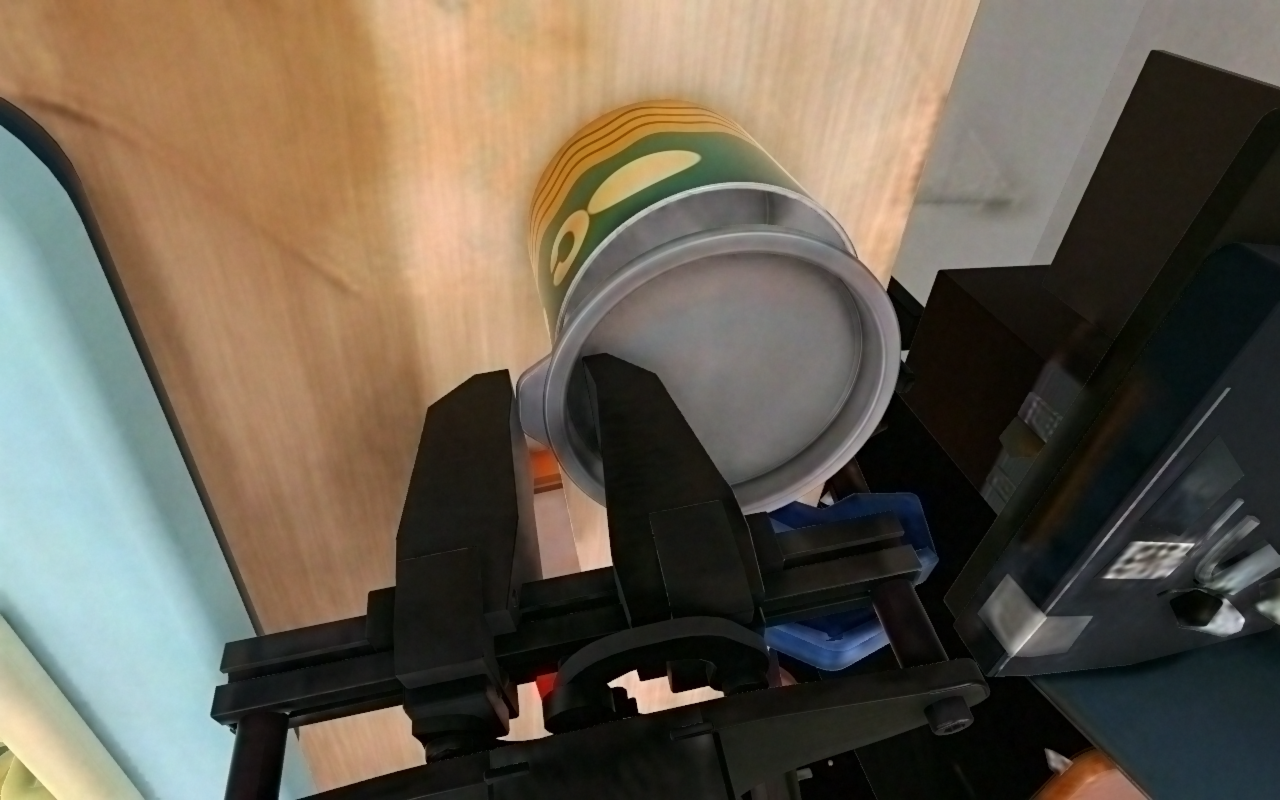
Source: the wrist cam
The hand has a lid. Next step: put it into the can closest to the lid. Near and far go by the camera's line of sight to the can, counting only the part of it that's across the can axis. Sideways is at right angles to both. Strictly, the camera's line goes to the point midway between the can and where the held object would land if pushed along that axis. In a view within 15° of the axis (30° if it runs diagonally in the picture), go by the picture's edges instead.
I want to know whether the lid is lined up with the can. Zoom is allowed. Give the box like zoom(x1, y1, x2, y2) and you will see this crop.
zoom(470, 0, 980, 510)
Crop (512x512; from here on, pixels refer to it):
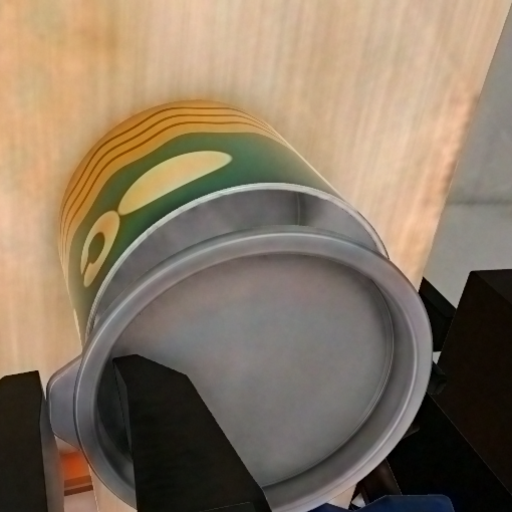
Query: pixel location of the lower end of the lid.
(245, 375)
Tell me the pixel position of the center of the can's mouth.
(244, 337)
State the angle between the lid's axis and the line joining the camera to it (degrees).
38.4 degrees
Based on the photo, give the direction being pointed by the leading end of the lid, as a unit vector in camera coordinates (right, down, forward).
[-0.17, -0.60, 0.78]
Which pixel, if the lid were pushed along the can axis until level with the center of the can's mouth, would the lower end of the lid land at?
(230, 346)
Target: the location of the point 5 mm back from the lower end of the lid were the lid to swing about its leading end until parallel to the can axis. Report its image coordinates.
(254, 390)
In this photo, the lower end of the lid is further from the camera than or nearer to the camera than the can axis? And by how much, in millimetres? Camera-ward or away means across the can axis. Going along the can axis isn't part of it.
Further, 0.4 mm
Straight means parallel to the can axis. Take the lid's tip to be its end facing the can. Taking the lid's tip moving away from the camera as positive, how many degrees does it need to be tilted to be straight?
-2.7°
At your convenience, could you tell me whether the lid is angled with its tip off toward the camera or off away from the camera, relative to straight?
Away
